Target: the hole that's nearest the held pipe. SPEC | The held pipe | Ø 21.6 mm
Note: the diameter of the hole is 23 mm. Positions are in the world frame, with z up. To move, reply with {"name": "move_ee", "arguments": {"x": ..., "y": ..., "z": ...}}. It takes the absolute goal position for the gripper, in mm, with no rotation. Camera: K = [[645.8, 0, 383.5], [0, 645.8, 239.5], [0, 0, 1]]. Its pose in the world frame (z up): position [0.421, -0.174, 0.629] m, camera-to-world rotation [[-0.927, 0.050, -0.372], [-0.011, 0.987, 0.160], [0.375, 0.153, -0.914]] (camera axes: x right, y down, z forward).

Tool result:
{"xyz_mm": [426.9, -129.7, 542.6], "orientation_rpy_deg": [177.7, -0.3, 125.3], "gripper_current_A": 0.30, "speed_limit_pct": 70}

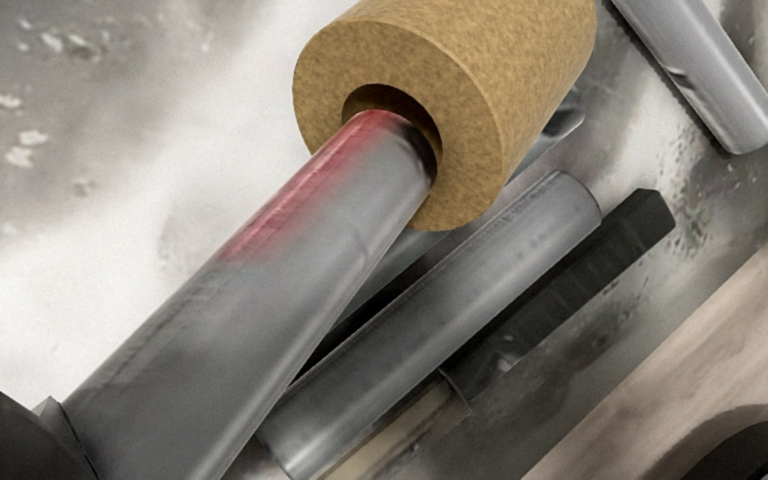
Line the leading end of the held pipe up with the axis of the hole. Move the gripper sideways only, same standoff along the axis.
{"name": "move_ee", "arguments": {"x": 428.1, "y": -133.1, "z": 544.4}}
